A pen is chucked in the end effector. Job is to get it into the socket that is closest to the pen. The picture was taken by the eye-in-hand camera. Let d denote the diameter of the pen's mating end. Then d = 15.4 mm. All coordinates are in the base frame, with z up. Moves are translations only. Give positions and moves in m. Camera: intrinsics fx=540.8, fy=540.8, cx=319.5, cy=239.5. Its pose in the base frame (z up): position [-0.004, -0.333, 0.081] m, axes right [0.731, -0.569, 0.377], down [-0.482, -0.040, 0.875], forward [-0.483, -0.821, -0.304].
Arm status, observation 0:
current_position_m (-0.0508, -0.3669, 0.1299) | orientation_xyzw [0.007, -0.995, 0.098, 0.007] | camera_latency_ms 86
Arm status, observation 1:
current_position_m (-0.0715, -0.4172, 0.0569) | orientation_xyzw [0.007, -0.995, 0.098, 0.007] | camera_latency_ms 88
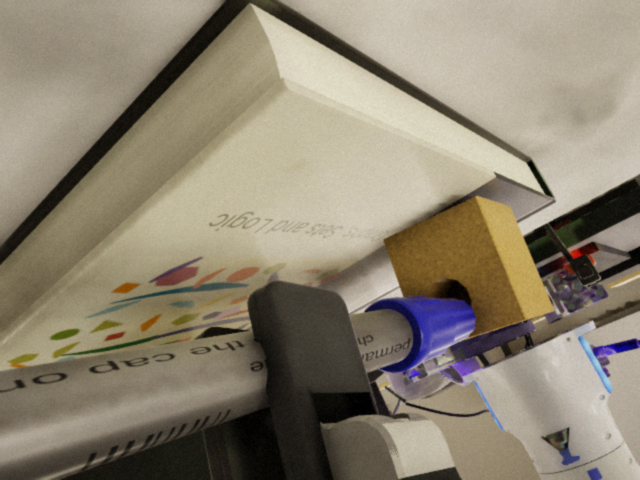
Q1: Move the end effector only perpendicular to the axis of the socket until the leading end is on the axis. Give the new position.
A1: (-0.0728, -0.4172, 0.0506)

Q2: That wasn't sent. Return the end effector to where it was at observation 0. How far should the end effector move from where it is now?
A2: (0.0207, 0.0503, 0.0730)

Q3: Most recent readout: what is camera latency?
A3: 88 ms
